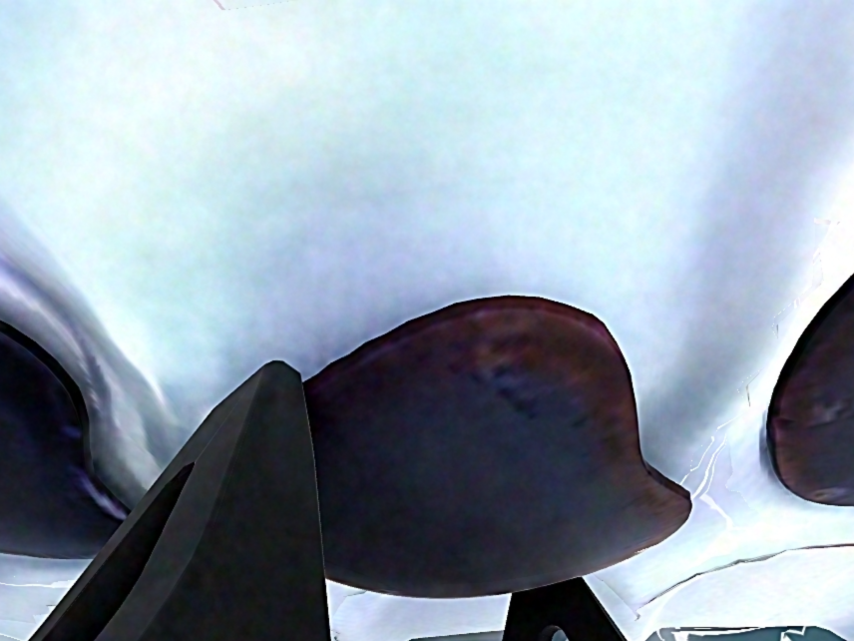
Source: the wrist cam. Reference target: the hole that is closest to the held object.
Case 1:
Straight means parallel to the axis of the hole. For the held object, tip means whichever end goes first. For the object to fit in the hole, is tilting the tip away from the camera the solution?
Yes

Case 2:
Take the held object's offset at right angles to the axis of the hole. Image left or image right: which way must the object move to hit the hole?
Image left

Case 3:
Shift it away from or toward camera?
Toward
